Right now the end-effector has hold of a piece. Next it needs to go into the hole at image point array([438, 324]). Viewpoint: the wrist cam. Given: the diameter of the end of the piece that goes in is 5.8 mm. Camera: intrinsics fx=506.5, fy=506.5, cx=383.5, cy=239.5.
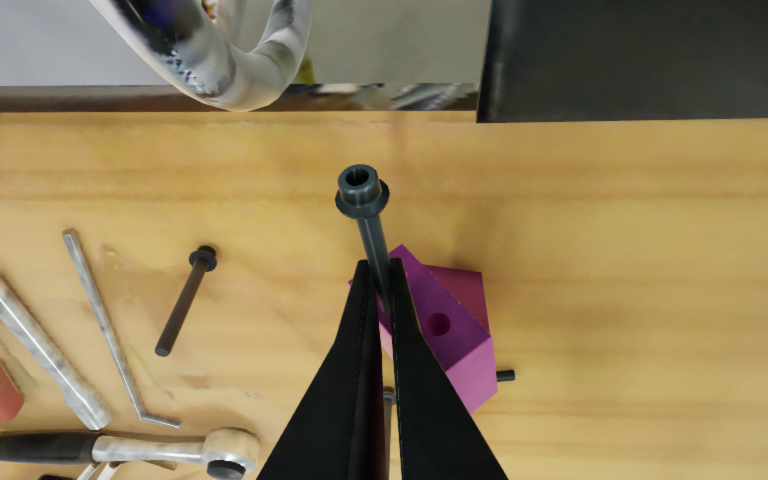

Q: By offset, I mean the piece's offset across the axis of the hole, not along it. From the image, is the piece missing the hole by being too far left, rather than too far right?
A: Yes

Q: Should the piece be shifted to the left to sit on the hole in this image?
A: No

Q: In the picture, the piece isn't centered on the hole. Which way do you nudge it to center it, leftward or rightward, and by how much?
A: Rightward, 11.5 mm

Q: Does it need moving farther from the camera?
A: No.

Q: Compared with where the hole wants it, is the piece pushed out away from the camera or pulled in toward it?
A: Pushed out

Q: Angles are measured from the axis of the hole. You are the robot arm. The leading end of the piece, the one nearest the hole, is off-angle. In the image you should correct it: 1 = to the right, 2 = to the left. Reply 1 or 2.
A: 1

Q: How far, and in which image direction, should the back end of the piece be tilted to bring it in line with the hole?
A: 4° to the left
